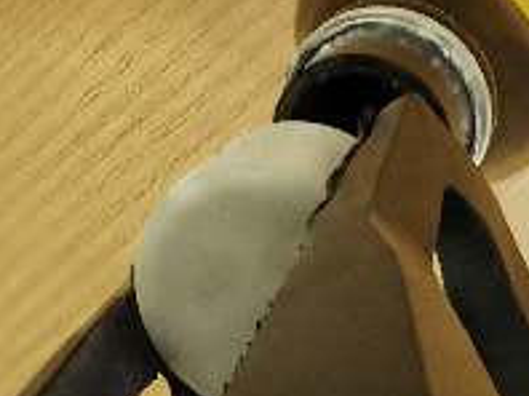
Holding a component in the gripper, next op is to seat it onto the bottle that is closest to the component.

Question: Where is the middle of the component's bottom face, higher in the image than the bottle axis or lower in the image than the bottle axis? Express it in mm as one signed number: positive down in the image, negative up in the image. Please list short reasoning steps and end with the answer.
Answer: Leading end at (307, 244), bottle at (360, 145)
Gap along the axis ≈ 19.7 mm
Pushed straight on, it lands at (352, 179)
Its miss has a component of 34.9 px down in the image
Scale that way ≈ 7.22 px/mm
Offset = 34.9 / 7.22 = 4.8 mm
=> +4.8
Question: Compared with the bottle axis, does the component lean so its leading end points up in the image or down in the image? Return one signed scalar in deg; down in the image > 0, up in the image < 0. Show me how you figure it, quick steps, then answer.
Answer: Leading end at (307, 244)
10 mm back along its center line: (274, 277)
If it were straight, that would be at (279, 284)
The difference has a component of 6.4 px up in the image
At about 8.33 px/mm, that's 6.4 / 8.33 = 0.8 mm
Its rear end leans asin(0.8 / 10) = 5° that way, so its leading end points down in the image
=> +5
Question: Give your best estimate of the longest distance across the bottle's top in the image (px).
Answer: 191 px
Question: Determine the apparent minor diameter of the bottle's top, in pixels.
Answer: 170 px
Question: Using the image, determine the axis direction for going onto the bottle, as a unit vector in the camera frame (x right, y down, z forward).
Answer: [0.23, -0.30, 0.92]
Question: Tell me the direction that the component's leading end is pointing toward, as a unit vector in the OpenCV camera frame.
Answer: [0.29, -0.23, 0.93]
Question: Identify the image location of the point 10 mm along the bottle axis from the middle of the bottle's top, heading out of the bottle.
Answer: (338, 175)
